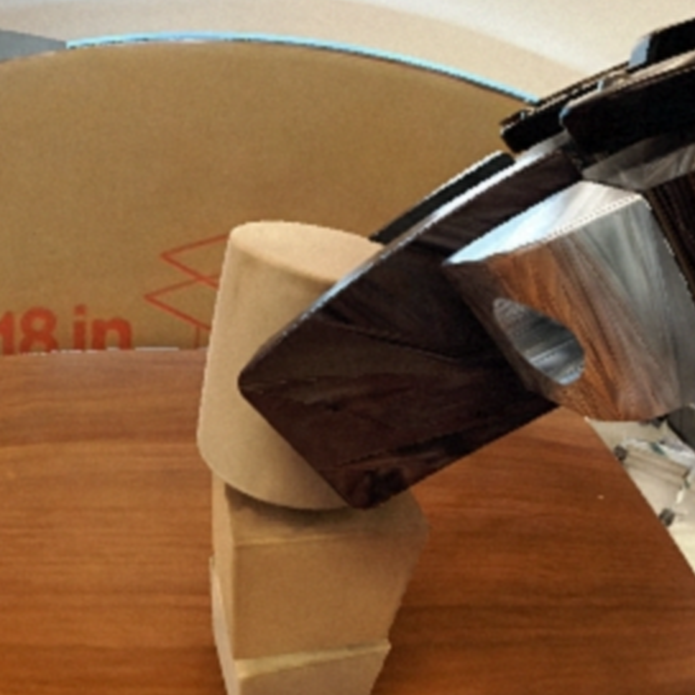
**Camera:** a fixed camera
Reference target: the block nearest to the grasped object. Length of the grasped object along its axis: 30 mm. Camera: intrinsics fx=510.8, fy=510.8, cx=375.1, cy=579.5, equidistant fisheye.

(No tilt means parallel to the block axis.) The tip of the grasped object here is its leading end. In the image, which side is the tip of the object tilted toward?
Left
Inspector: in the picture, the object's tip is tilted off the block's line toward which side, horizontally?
Left
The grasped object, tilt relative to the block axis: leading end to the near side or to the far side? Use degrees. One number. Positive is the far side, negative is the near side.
-0.4
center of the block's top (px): [314, 469]
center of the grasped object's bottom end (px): [292, 446]
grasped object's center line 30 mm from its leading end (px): [350, 254]
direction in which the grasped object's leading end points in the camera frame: [-0.31, 0.63, 0.71]
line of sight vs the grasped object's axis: 55.3°
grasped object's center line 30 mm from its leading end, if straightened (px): [326, 249]
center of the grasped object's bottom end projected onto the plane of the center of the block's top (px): [290, 465]
